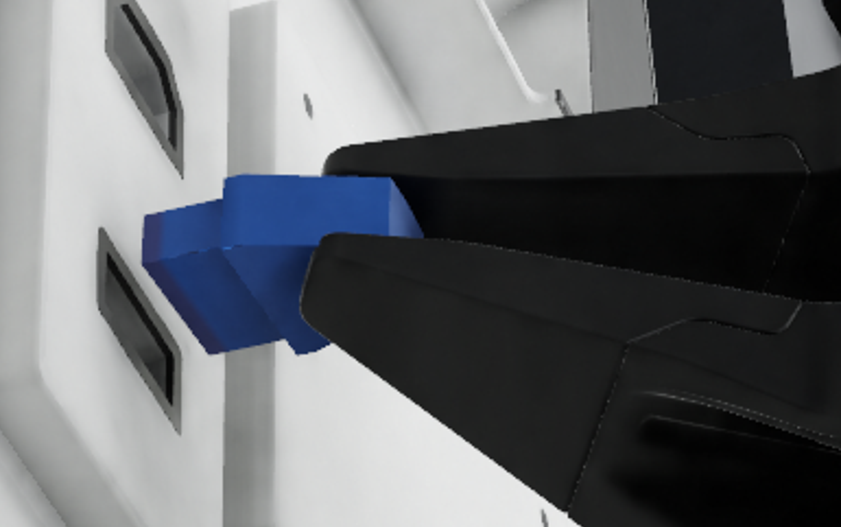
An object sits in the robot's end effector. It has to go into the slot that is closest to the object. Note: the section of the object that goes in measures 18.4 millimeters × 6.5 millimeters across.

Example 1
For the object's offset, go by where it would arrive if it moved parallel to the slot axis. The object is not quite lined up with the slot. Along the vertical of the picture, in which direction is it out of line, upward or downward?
Upward
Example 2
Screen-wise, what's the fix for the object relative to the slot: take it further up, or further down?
Take it further down on the screen.
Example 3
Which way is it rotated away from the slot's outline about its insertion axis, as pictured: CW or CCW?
CCW
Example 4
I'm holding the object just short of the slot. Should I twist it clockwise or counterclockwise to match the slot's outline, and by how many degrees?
Clockwise, 3.6 degrees.
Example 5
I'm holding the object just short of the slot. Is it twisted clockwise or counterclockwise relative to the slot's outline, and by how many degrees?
Counterclockwise, 3.6 degrees.
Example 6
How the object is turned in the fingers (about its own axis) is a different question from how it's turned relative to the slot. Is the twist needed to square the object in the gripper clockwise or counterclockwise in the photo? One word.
clockwise
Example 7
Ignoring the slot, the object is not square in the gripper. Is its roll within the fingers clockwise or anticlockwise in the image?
Anticlockwise
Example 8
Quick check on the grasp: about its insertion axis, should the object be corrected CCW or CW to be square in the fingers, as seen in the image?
CW
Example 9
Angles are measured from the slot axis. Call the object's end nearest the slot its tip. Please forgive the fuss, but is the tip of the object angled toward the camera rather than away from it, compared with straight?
No
